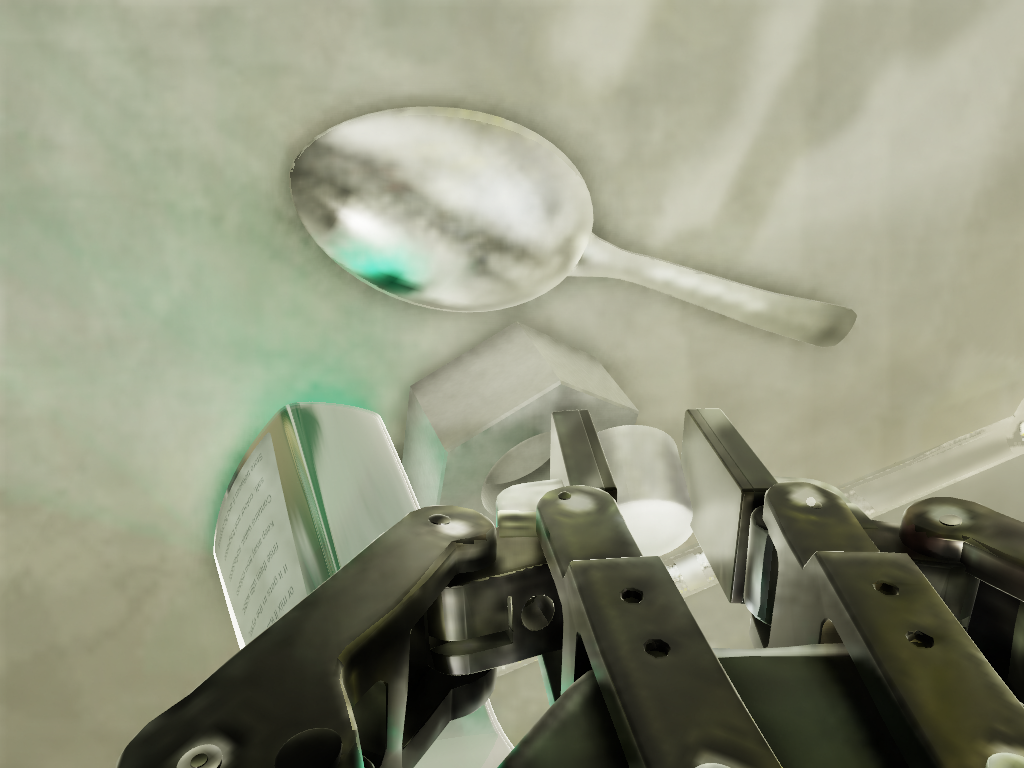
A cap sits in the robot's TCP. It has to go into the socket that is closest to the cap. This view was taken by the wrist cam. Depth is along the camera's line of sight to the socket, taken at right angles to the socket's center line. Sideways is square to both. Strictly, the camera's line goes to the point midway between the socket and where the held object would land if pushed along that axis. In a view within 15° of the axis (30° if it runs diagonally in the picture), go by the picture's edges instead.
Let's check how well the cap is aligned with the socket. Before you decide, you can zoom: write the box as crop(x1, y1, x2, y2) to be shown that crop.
crop(470, 190, 870, 590)
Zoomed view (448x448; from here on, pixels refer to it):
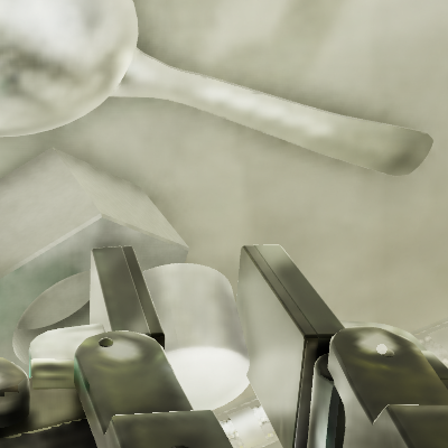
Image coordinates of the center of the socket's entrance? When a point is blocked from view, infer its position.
(74, 320)
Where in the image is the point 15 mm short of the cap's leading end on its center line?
(185, 369)
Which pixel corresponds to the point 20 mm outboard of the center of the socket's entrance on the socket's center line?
(125, 399)
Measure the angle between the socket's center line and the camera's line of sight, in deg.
54.8 degrees
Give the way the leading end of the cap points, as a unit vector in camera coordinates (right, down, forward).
[-0.09, -0.74, 0.66]
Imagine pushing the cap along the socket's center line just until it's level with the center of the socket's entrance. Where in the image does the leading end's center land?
(153, 279)
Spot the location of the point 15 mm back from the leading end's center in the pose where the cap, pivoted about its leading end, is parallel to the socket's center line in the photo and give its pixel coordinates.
(213, 359)
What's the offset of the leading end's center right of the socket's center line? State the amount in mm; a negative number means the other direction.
17
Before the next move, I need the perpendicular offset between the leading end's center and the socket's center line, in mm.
17 mm
